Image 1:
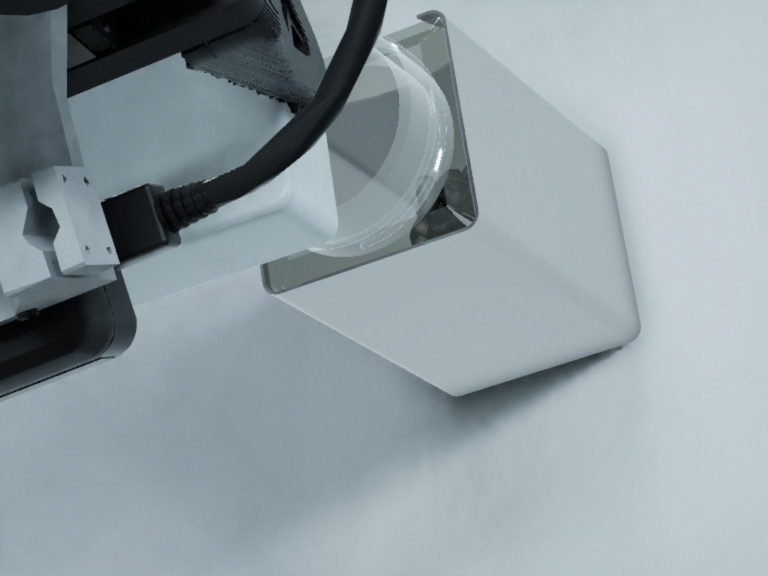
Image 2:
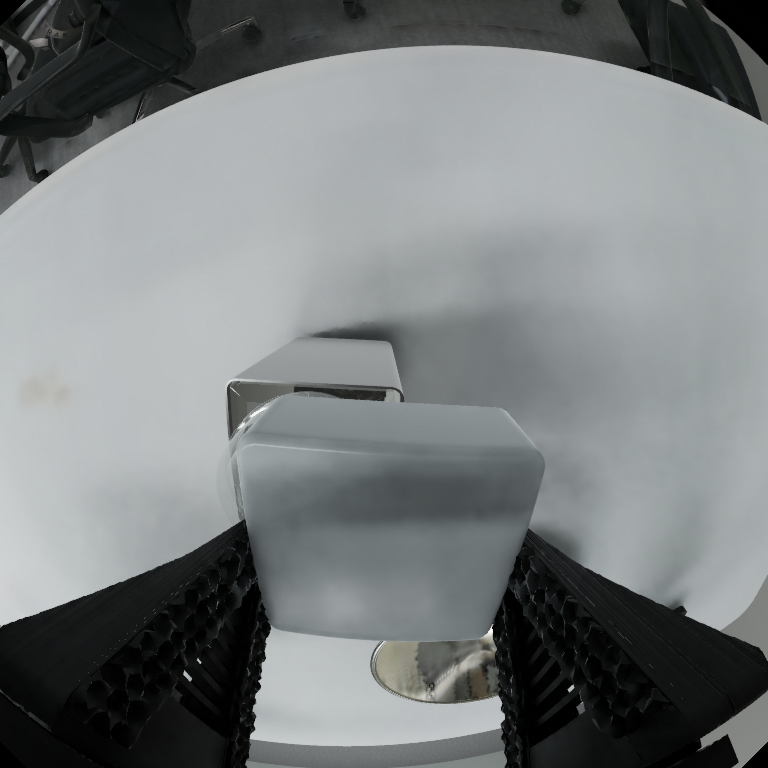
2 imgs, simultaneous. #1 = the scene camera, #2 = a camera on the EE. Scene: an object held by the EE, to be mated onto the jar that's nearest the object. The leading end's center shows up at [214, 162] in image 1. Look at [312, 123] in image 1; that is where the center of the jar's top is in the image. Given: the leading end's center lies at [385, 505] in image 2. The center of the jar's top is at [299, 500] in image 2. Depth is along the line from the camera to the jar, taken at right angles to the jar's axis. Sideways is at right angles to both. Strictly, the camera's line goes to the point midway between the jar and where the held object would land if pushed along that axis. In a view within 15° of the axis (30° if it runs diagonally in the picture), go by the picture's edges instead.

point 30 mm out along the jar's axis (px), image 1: [248, 80]
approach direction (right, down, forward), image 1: [0.46, 0.28, 0.84]
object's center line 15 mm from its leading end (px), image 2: [385, 542]
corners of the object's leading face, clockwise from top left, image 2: [270, 393], [513, 407], [472, 580], [286, 571]
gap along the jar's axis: 0.53 cm
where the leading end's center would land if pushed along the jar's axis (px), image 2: [385, 495]
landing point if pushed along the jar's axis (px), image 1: [225, 169]
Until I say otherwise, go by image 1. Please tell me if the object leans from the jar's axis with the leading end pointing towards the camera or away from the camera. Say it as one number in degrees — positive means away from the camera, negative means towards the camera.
0
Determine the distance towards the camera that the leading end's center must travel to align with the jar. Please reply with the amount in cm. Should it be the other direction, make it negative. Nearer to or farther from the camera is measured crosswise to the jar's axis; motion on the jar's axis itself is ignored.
1.40
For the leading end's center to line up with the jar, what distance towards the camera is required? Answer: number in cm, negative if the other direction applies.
1.40
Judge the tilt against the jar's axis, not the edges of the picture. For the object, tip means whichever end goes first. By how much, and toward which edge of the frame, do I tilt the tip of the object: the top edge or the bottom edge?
2° toward the top edge
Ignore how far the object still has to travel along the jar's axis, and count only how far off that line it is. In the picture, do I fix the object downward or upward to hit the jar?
Fix it upward in the picture.
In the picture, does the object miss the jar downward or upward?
It misses downward in the picture.
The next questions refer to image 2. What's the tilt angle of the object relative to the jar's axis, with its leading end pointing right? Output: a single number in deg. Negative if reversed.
1
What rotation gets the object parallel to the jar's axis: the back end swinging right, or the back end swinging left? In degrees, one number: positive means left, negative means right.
-1
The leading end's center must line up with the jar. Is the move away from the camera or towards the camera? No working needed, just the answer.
away
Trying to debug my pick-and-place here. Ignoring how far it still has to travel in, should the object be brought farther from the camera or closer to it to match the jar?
Farther
